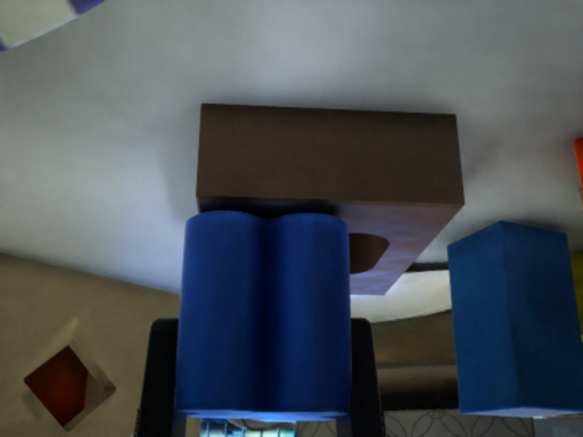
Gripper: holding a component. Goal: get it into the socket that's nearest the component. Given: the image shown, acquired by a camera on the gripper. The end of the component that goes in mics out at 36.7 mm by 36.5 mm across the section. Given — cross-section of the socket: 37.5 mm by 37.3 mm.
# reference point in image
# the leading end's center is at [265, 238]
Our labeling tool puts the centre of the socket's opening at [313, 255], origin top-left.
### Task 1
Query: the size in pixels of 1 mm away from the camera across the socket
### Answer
1.1
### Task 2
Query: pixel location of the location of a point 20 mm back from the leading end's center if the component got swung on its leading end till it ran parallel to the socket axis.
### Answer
[264, 322]
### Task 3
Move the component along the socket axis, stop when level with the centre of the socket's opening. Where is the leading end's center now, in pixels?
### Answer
[265, 226]
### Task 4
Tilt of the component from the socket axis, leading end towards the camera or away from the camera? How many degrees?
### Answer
0°
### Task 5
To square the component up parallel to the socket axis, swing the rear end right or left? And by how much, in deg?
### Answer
0°
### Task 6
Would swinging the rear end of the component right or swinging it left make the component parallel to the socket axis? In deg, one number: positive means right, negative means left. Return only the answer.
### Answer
0
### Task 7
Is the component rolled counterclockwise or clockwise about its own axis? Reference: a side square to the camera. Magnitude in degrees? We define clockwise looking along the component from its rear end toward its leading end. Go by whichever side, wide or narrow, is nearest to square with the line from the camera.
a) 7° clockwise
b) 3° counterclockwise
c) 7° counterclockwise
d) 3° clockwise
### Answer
d
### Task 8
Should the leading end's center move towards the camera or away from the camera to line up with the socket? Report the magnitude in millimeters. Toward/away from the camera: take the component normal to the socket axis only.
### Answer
22.7 mm away
